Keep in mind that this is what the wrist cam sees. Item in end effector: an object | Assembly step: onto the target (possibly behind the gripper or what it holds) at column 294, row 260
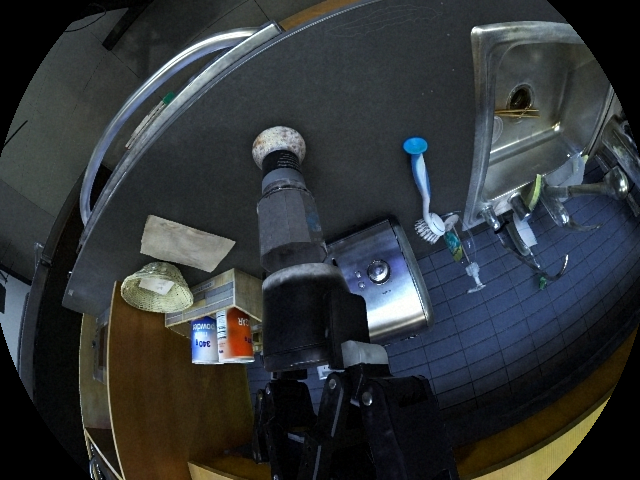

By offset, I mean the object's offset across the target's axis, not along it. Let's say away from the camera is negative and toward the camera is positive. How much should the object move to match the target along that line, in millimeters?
-14.2 mm
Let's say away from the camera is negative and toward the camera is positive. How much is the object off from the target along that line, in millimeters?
+14.2 mm
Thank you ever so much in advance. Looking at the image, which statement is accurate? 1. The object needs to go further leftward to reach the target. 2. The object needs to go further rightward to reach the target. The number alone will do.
1
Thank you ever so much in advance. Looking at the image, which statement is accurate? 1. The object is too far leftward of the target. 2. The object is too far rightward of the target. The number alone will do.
2
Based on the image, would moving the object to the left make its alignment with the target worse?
No
